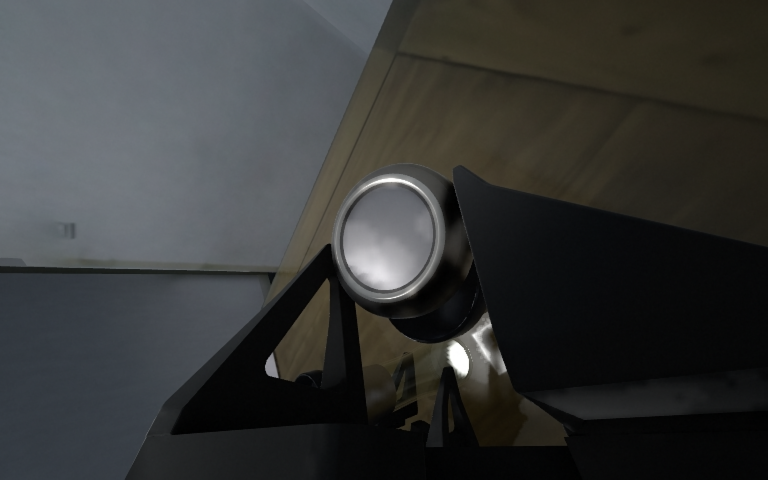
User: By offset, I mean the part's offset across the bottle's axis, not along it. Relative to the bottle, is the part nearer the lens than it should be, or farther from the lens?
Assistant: Farther
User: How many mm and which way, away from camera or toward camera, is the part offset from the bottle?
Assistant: 1.3 mm away from the camera.
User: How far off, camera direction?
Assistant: 1.3 mm too far from the camera.
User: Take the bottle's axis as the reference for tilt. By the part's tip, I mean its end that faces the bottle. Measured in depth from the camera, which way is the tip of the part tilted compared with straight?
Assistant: Away from the camera
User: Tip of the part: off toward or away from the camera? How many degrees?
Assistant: Away, 15°
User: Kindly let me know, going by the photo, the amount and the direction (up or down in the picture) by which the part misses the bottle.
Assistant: Up, 14.5 mm
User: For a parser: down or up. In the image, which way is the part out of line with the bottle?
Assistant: up
